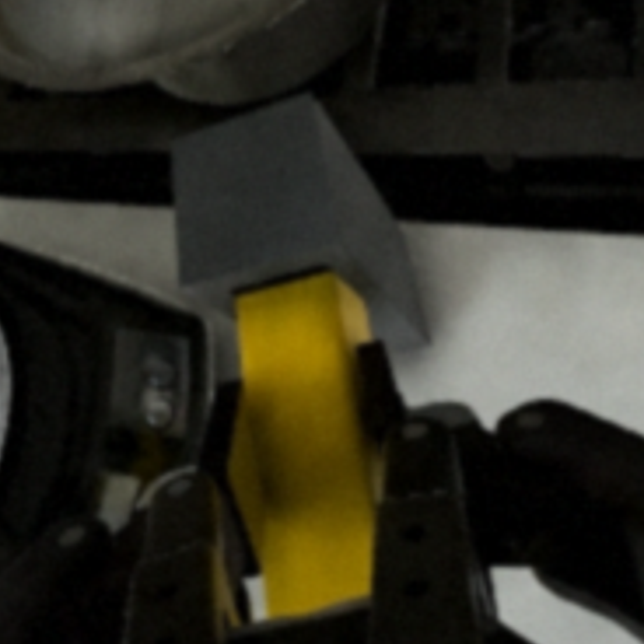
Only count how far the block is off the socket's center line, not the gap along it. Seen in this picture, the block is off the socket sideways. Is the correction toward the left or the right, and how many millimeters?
Toward the left, 1.5 mm
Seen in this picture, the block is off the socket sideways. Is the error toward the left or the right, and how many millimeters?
Toward the right, 1.5 mm
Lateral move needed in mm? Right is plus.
-1.5 mm
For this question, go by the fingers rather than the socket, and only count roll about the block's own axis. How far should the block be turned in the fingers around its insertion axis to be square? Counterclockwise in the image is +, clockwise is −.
-11.3°
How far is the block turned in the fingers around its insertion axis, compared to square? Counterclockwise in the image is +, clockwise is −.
11.3°
